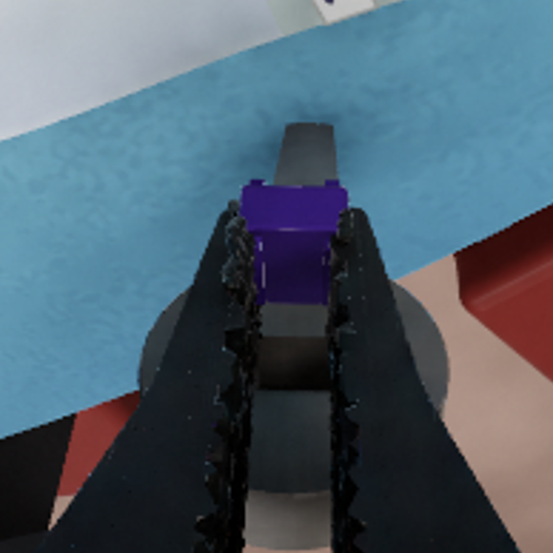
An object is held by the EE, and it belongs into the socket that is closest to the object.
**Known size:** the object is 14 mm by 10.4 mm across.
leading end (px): [294, 284]
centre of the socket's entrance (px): [293, 363]
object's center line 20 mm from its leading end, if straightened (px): [292, 188]
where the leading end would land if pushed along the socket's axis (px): [296, 366]
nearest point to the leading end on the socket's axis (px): [291, 281]
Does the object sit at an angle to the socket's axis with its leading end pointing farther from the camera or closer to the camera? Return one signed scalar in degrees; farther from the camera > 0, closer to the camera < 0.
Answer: 16.0
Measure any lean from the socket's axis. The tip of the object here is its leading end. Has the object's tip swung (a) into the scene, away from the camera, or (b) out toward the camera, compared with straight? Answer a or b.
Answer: a
